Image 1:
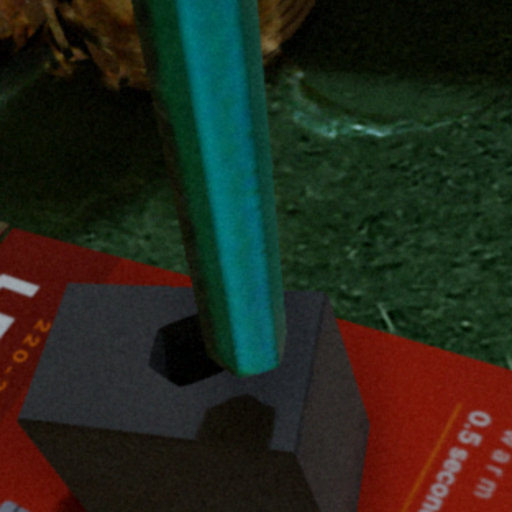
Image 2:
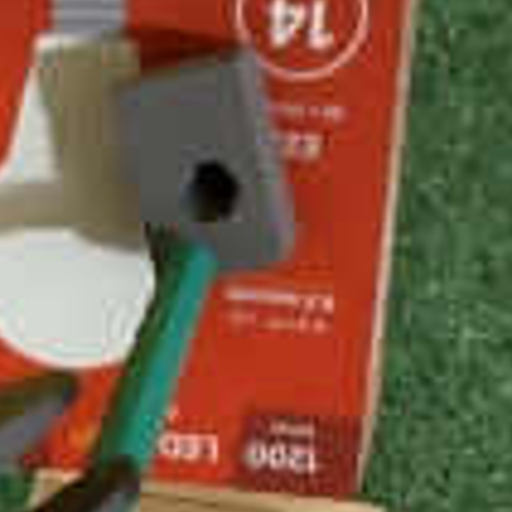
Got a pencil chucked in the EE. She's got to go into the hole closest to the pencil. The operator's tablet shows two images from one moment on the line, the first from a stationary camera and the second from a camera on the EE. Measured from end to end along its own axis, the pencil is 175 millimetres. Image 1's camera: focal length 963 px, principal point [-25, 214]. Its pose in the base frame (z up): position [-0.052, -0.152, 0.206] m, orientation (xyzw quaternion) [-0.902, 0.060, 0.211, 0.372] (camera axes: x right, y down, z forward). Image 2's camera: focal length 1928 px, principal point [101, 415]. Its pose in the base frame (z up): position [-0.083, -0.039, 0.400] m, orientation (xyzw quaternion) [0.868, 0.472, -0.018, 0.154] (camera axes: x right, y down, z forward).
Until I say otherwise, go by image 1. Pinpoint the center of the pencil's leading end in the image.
[247, 346]
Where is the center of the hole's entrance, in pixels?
[190, 349]
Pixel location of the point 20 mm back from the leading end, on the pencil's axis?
[227, 219]
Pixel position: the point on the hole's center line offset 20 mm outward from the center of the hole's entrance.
[130, 231]
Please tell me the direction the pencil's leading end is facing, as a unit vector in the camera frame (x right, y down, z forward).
[0.29, 0.61, 0.74]
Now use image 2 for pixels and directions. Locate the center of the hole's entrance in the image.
[207, 192]
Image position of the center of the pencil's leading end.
[190, 264]
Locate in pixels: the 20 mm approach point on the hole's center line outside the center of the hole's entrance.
[189, 212]
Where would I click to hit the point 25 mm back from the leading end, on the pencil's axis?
[166, 330]
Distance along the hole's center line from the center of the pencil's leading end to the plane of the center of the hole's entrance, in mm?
7 mm
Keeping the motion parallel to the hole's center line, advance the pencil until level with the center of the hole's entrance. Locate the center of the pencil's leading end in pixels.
[196, 255]
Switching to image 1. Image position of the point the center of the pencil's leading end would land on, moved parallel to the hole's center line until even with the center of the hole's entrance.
[265, 387]
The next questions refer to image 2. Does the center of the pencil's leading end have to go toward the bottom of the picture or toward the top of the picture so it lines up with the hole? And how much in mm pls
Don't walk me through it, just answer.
9 mm up
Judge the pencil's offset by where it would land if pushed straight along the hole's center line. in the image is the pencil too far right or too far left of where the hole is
too far left
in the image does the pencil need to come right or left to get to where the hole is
right
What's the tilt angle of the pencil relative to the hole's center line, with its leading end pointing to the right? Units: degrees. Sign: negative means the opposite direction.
-0.4
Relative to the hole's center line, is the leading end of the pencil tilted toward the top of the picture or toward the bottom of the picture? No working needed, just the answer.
Up
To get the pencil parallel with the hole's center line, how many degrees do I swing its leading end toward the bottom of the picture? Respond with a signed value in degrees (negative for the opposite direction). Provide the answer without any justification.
10.3
